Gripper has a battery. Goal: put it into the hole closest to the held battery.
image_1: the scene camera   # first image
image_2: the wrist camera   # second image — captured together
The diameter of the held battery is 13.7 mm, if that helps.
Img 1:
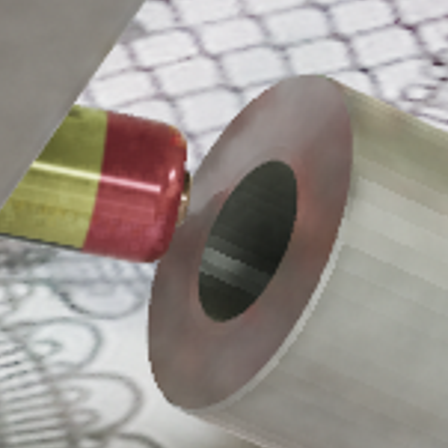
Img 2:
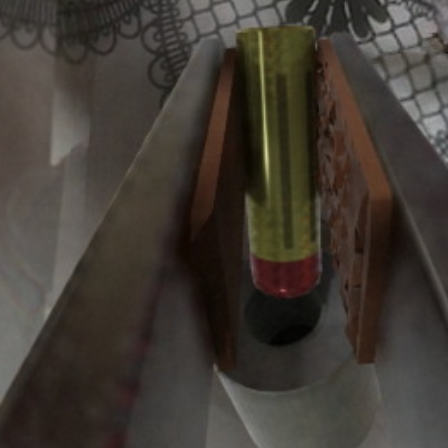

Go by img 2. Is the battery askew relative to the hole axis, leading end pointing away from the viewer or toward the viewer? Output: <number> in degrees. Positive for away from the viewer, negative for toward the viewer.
-19

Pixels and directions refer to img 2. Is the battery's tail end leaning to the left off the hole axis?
No
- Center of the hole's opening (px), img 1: x=247, y=240
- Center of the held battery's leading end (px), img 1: x=186, y=199
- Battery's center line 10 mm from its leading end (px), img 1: x=83, y=179
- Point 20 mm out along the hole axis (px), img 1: x=73, y=162
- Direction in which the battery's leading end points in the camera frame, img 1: [0.97, 0.19, 0.12]
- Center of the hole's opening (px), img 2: x=282, y=309
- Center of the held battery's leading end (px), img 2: x=287, y=287
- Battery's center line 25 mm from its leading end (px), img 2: x=281, y=167
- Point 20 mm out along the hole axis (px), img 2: x=261, y=244
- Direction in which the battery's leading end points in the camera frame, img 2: [0.04, 0.97, 0.25]
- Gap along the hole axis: 6.7 mm
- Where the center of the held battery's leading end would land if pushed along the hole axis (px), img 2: x=293, y=307
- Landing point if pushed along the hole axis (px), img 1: x=244, y=225

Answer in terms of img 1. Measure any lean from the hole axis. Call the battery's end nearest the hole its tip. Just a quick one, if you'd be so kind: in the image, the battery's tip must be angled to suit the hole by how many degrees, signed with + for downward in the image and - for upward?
+13°

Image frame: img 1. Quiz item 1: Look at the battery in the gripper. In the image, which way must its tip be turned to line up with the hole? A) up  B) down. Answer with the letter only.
B

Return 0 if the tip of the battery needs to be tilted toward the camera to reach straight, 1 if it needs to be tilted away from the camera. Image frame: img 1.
1

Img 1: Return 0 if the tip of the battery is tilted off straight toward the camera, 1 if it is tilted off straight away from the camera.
0
